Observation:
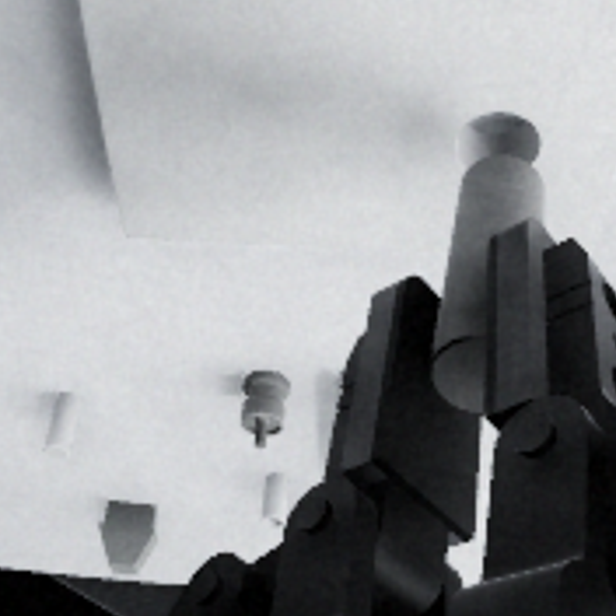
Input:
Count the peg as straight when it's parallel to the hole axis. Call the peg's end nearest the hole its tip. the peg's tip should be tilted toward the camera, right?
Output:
yes
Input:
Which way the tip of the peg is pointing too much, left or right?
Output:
It points too much to the right.
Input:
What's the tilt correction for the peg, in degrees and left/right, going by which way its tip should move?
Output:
5.5° left
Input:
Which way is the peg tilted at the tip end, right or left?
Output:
Right
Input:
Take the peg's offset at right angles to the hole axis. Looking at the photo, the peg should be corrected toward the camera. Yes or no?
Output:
No
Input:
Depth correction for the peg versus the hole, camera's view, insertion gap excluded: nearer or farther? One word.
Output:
farther
